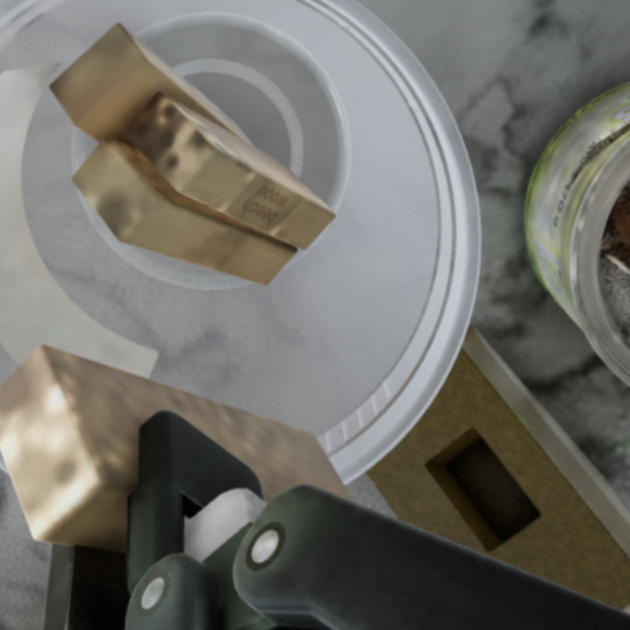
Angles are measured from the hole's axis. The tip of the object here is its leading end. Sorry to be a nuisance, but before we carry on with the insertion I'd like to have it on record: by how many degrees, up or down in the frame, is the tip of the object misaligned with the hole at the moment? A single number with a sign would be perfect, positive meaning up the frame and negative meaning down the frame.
-9°
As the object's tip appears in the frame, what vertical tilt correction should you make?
Tip tilted up
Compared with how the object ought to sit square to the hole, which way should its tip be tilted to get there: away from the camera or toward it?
Away from the camera
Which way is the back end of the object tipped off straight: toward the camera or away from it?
The back end is tipped away from the camera.
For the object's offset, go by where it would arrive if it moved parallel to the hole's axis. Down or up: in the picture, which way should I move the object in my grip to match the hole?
up
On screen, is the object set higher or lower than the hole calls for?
lower
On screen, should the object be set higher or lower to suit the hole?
higher
